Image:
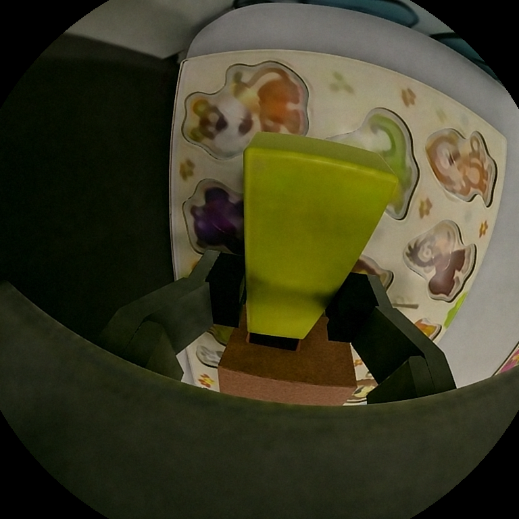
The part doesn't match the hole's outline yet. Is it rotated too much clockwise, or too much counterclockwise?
It's rotated too much counterclockwise.

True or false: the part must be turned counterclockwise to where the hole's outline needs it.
False

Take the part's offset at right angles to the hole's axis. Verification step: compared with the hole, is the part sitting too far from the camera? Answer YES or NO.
NO

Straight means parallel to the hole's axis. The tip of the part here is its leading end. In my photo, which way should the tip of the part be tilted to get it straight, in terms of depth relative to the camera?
Toward the camera
